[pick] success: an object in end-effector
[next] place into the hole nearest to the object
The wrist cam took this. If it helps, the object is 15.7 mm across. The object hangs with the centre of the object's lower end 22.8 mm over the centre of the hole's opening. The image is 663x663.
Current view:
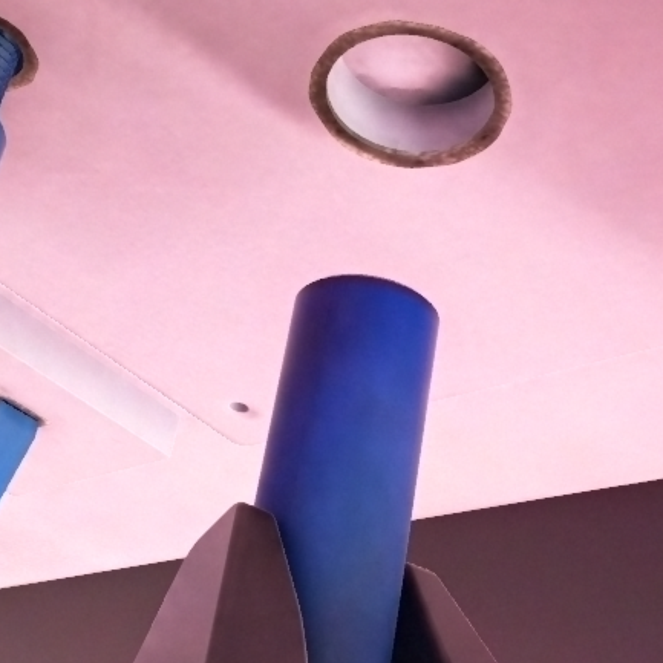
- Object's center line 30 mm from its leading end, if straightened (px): [317, 566]
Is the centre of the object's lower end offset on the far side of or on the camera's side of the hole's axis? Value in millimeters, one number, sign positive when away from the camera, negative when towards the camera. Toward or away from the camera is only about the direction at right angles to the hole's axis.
+8
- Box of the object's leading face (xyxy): [295, 271, 440, 345]
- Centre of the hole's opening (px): [408, 98]
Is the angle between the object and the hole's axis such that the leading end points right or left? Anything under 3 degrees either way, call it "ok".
ok
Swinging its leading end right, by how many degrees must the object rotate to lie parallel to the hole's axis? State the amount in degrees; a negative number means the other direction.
+1.0
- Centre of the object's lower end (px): [367, 310]
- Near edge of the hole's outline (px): [420, 35]
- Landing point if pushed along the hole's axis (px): [398, 148]
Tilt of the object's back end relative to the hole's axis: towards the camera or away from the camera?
Away
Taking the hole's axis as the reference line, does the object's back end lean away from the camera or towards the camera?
Away
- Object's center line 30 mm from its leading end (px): [321, 575]
